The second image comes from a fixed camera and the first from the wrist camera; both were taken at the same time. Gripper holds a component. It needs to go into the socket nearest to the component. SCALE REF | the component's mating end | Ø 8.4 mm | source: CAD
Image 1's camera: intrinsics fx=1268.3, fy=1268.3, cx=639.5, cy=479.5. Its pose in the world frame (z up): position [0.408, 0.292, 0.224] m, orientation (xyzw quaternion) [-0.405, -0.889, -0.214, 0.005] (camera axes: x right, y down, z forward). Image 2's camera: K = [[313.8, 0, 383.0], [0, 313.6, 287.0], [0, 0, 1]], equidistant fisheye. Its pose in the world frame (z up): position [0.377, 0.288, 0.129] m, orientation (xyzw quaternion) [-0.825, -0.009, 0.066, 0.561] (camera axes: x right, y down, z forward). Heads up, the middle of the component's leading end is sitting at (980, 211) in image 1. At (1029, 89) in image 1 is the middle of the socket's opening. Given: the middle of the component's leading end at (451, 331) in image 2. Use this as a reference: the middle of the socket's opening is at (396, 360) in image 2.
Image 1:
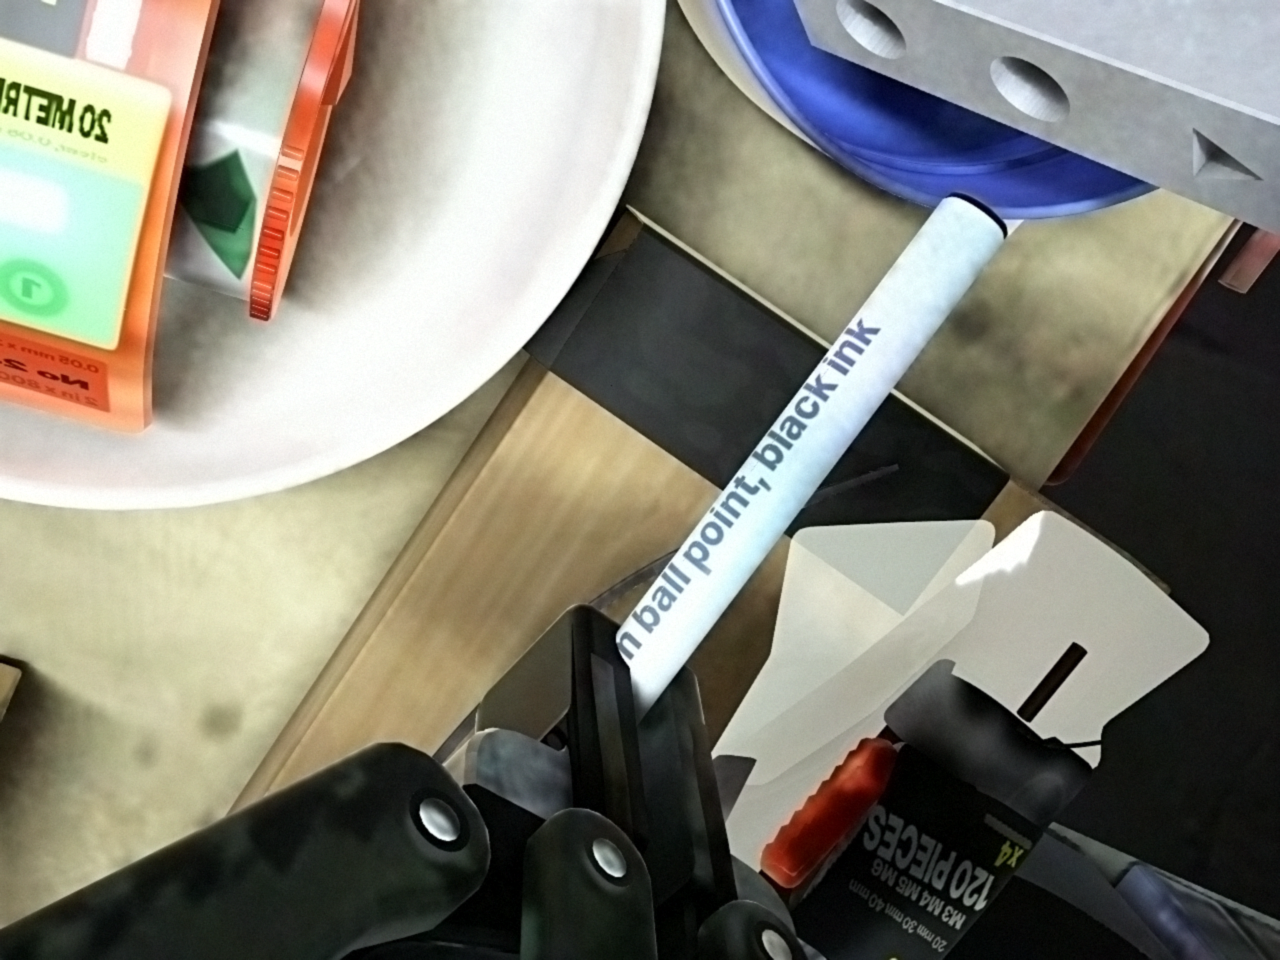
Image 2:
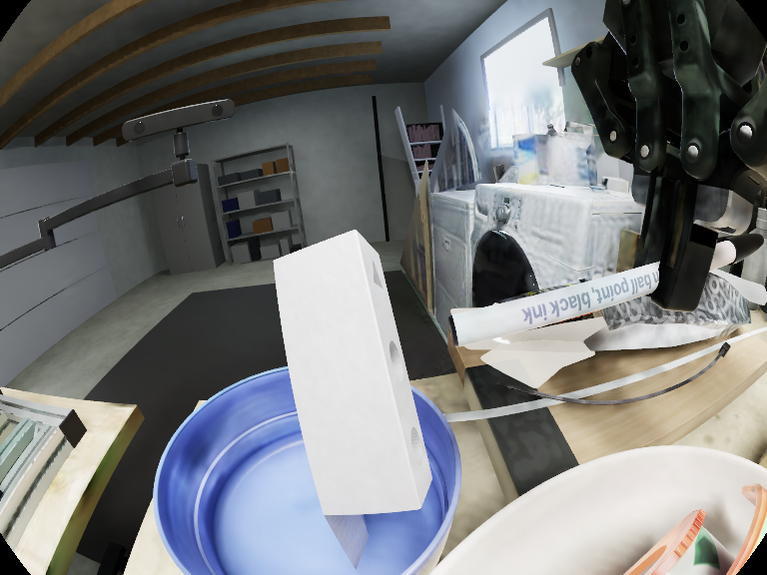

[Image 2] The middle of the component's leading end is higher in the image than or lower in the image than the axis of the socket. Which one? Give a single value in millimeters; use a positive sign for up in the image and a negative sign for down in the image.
+3.6
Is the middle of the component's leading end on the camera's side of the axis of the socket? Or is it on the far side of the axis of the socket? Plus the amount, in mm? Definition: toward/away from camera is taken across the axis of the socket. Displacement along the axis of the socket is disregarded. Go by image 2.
far side, 1.7 mm
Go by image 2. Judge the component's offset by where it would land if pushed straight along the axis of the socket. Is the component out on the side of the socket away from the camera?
Yes
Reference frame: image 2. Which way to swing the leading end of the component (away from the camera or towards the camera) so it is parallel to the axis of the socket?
away
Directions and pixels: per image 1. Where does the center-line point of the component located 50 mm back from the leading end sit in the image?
(717, 559)
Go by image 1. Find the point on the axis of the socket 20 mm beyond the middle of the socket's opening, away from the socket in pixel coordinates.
(926, 224)
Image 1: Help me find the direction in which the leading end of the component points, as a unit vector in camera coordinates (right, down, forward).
[0.60, -0.80, -0.05]
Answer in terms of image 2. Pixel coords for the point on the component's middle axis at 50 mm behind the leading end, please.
(615, 289)
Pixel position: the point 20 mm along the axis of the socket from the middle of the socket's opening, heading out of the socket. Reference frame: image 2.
(472, 340)
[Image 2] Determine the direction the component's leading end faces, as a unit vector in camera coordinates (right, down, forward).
[-0.97, 0.22, 0.12]
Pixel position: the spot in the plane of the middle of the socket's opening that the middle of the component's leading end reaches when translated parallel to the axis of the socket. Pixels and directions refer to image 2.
(394, 347)
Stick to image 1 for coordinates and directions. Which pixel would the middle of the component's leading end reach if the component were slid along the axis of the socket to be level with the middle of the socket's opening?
(1058, 108)
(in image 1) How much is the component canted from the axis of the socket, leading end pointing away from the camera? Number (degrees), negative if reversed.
-7
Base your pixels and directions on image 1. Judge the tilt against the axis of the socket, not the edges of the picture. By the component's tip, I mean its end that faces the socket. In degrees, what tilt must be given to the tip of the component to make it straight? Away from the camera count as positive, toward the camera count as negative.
+7°
